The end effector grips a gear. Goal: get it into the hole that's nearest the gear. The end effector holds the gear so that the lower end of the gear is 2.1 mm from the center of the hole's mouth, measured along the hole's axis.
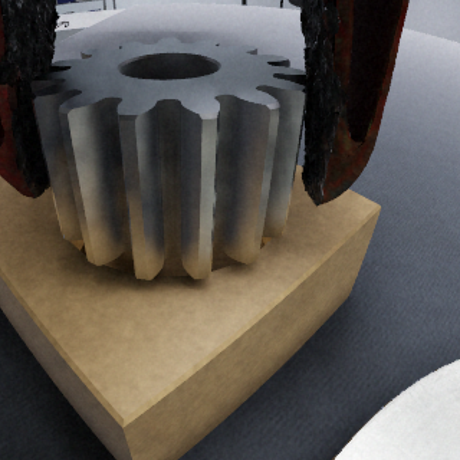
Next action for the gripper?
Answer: Move the gear 3.2 mm farther from the camera. Then guide it straight in.
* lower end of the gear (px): (172, 199)
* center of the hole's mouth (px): (171, 199)
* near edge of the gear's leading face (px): (175, 283)
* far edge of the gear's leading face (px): (170, 146)
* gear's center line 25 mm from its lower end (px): (168, 66)
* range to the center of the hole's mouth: 7.8 cm
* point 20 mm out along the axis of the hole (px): (167, 101)
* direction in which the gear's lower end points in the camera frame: [0.04, 0.72, 0.70]
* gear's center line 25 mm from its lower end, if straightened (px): (168, 65)
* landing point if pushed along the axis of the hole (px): (173, 208)
